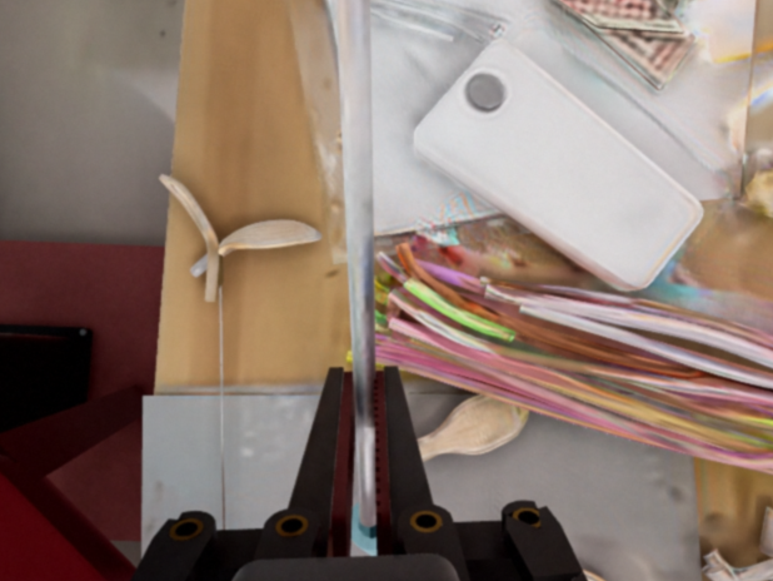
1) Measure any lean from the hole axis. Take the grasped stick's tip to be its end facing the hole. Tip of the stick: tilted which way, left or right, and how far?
8° to the left
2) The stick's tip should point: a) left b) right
b
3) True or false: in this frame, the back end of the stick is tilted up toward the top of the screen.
True
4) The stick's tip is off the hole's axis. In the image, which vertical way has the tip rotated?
Down
